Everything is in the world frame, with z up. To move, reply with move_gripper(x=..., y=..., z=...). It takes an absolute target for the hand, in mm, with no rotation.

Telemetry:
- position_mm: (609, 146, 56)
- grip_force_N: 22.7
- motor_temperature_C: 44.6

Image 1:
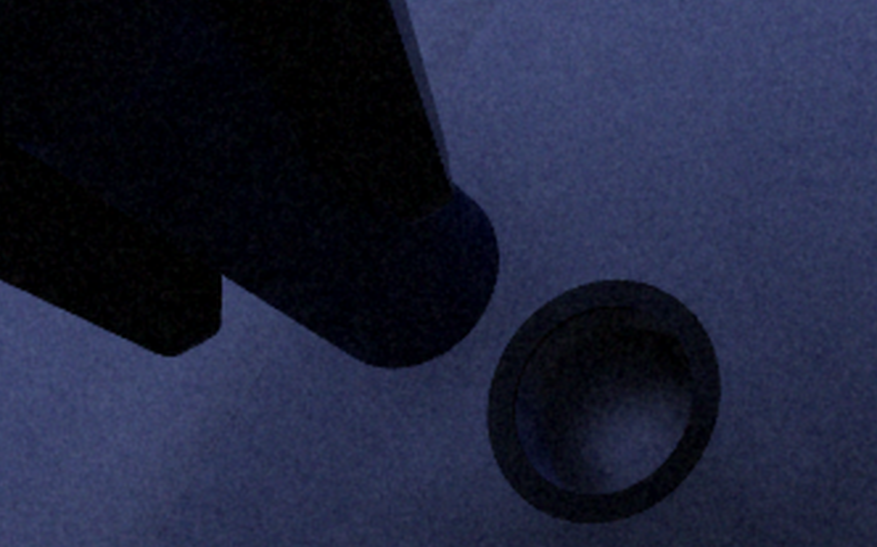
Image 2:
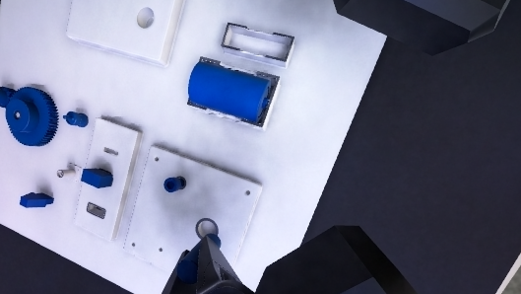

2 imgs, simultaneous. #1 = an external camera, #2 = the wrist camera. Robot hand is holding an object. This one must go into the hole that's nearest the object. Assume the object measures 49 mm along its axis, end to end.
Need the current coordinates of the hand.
(609, 146, 56)

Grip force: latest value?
22.7 N

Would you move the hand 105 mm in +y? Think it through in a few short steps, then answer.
Now at (609, 146, 56)
Move by (0, 105, 0)
x: 609 + 0 = 609
y: 146 + 105 = 251
z: 56 + 0 = 56
Answer: move_gripper(x=609, y=251, z=56)
